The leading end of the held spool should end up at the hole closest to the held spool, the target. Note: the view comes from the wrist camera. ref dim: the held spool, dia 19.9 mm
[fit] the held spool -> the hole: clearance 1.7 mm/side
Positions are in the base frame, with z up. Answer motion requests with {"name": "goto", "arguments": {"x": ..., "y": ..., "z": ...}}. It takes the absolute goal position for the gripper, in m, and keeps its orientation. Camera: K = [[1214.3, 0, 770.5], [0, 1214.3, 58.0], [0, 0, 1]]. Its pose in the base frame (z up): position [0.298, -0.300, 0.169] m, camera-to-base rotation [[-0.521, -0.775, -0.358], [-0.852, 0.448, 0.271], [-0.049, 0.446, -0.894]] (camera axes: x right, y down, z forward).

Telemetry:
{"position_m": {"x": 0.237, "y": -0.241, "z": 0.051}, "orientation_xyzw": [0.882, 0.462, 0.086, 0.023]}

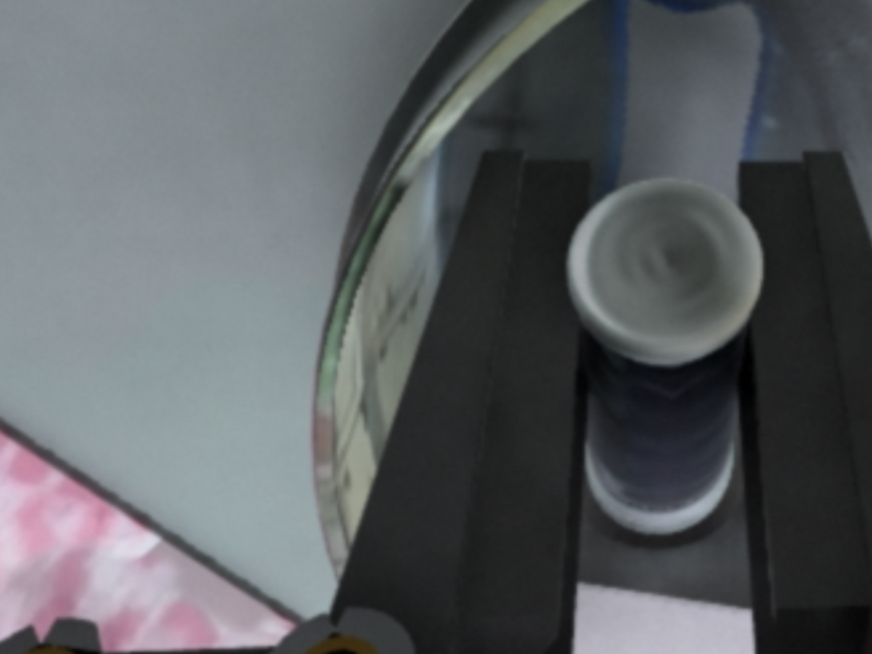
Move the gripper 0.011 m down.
{"name": "goto", "arguments": {"x": 0.237, "y": -0.241, "z": 0.040}}
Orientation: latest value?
[0.882, 0.462, 0.086, 0.023]
